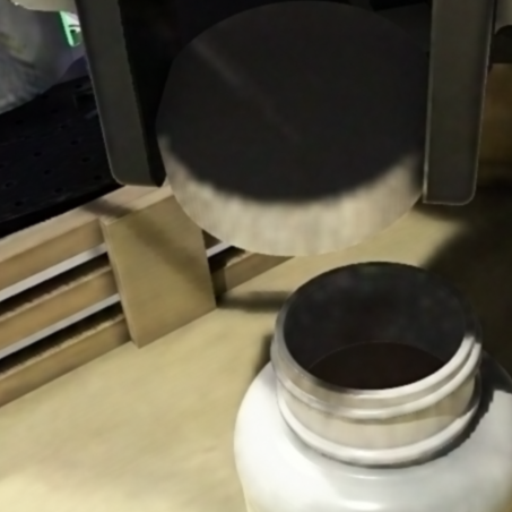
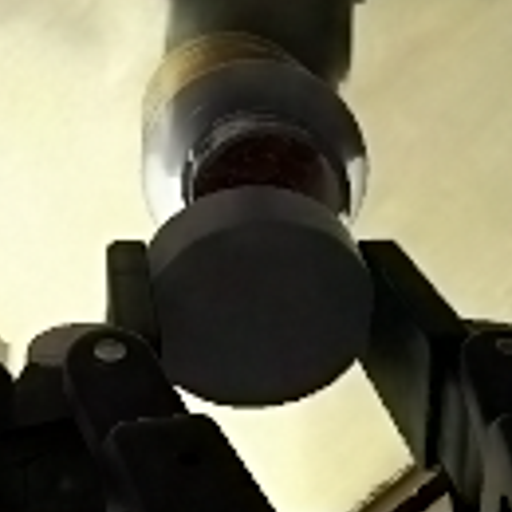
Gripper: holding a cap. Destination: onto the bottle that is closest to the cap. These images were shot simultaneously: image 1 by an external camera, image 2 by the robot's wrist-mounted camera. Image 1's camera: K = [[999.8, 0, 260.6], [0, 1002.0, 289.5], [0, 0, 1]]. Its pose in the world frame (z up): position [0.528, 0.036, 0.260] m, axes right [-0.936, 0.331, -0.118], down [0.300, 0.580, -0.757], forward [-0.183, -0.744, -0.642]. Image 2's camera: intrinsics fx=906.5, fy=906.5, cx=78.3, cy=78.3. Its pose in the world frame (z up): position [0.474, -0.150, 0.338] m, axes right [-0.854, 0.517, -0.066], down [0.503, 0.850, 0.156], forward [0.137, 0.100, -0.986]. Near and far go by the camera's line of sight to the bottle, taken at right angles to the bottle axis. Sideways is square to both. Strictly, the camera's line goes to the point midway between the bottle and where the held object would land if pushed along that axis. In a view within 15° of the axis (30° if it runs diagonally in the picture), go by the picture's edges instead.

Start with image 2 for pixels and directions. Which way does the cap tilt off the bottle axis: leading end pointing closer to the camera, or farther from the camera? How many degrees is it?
Closer, 15 degrees
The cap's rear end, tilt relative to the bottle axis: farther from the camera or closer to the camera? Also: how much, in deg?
Farther, 15 degrees
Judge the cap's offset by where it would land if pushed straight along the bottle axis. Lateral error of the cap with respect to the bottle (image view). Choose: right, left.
Left
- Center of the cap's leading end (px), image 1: (299, 147)
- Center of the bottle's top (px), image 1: (373, 323)
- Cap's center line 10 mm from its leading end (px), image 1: (294, 99)
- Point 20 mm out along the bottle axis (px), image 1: (367, 232)
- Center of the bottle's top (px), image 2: (268, 203)
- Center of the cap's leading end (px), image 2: (248, 281)
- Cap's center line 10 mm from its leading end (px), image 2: (257, 317)
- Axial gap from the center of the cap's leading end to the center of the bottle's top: 38 mm
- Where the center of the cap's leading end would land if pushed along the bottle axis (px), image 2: (227, 217)
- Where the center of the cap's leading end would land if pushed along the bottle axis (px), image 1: (320, 333)
